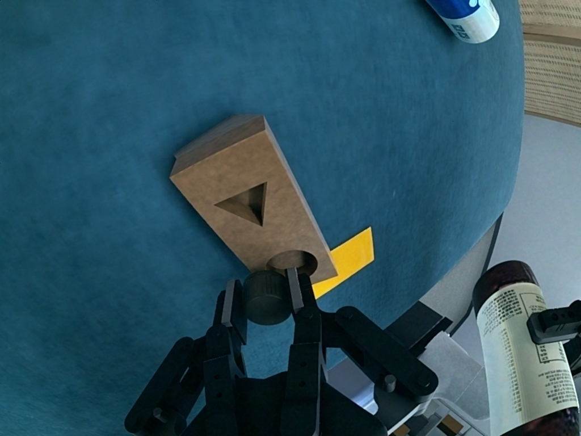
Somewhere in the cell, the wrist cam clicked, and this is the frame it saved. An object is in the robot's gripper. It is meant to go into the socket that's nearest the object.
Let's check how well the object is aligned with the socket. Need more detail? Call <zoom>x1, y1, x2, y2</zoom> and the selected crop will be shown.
<zoom>140, 180, 330, 370</zoom>
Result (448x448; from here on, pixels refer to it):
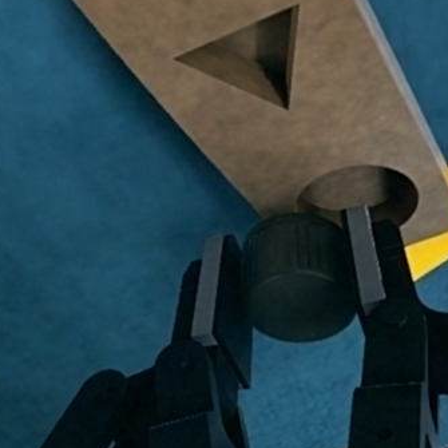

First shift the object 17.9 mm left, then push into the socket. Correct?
Not yet. That move goes the wrong way. Swing the object's tail end 11° to the far side, pivoting on its leading end. Shift the object 17.9 mm right. Then guide it straight in.

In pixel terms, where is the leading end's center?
x=297, y=253

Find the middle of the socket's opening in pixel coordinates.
x=357, y=206

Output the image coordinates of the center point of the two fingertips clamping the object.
x=295, y=262

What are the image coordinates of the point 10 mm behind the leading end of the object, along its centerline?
x=299, y=282

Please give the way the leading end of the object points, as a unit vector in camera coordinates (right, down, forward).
[-0.10, -0.53, 0.84]

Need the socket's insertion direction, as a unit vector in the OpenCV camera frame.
[-0.13, -0.68, 0.72]

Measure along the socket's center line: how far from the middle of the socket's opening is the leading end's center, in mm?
12.2 mm

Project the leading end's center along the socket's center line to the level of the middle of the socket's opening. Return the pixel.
x=294, y=217

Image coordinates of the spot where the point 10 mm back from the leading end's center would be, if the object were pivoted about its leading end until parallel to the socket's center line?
x=300, y=286
